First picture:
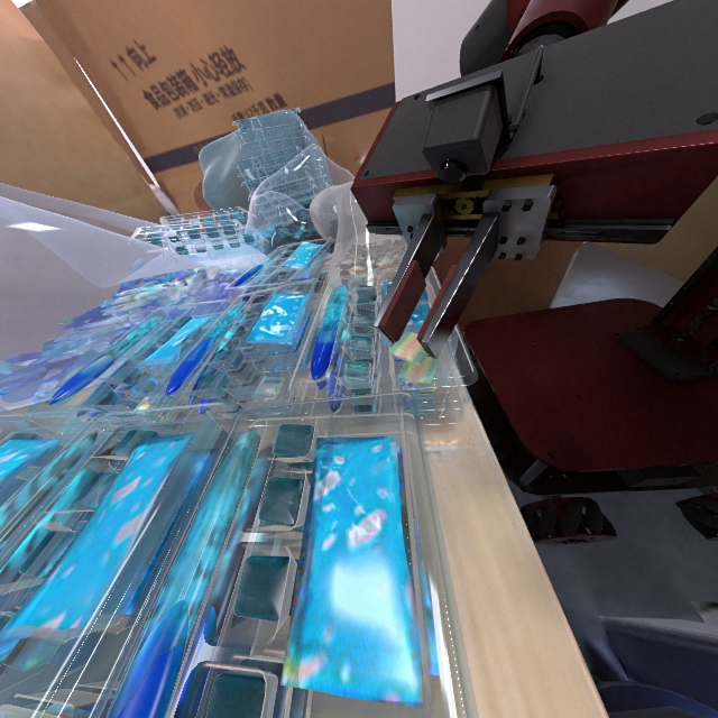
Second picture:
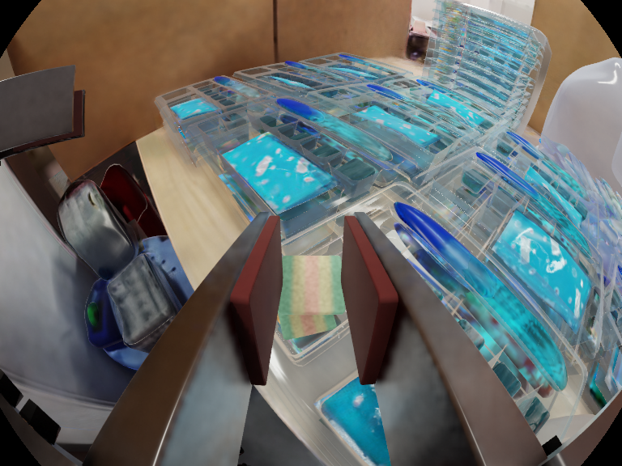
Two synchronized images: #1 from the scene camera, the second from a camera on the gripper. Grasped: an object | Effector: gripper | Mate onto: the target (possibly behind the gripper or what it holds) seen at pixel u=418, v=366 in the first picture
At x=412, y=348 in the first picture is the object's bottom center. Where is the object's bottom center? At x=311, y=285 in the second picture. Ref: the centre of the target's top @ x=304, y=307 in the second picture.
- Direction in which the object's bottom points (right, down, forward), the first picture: [0.20, 0.70, 0.69]
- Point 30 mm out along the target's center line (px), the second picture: x=301, y=268
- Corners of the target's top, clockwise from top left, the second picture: x=272, y=289, x=322, y=278, x=337, y=326, x=283, y=339
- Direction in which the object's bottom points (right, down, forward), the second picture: [-0.01, 0.63, 0.77]
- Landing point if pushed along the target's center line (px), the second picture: x=311, y=303
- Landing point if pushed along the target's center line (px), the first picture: x=413, y=366
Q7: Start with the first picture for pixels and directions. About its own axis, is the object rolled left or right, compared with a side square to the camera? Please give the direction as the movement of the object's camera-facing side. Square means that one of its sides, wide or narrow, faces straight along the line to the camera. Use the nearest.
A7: Left
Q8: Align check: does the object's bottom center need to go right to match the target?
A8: Yes
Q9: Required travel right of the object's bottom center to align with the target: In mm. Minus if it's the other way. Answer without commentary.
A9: 3
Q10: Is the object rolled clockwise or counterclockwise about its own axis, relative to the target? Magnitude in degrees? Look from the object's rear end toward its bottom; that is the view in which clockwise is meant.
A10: 13.9° clockwise
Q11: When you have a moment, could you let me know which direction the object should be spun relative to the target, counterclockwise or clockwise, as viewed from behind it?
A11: Counterclockwise
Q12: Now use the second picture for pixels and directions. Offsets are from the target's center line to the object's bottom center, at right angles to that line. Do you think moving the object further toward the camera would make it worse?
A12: No
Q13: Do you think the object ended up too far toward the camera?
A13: No
